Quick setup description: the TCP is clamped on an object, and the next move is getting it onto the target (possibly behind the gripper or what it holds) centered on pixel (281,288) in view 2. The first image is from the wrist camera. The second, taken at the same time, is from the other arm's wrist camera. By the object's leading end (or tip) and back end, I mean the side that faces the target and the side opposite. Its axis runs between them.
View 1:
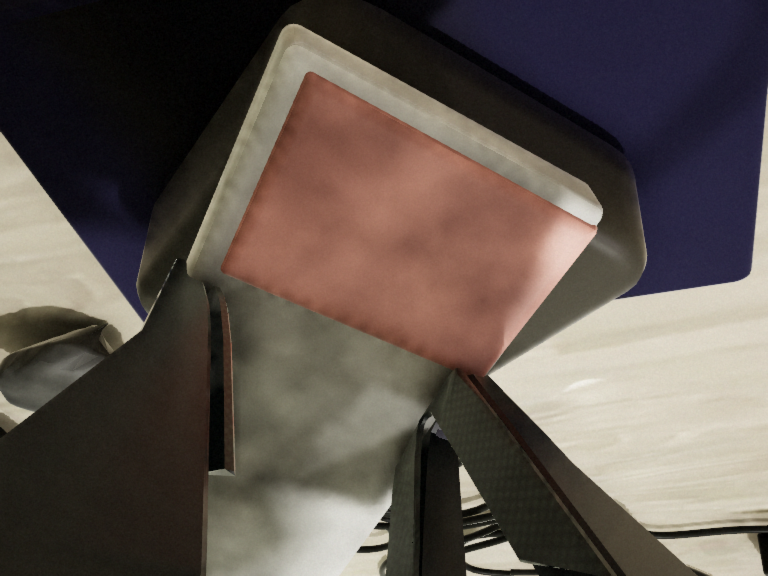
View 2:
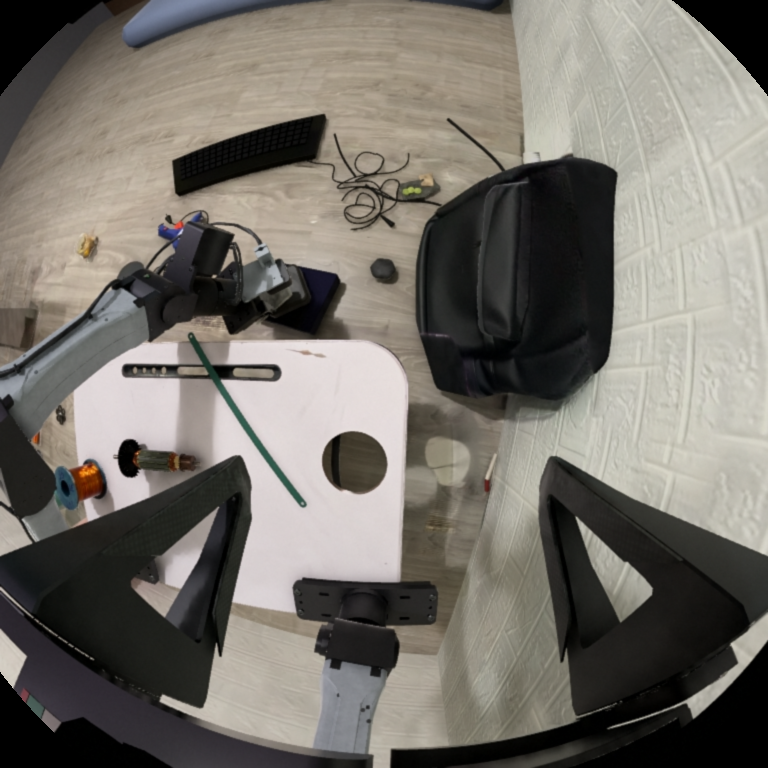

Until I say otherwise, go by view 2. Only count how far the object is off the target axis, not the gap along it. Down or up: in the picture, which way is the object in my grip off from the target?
down
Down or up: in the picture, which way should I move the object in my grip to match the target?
up
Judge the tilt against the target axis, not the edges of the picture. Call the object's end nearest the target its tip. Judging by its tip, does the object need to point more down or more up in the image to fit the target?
down
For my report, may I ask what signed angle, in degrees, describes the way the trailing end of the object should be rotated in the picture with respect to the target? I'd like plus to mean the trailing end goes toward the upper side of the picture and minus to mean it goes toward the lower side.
+12°
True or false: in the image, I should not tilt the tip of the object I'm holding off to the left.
False
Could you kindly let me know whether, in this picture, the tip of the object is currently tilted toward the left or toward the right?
The tip is tilted toward the right.
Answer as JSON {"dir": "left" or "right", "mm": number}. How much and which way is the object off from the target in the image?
{"dir": "left", "mm": 10.6}
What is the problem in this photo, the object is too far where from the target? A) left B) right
A
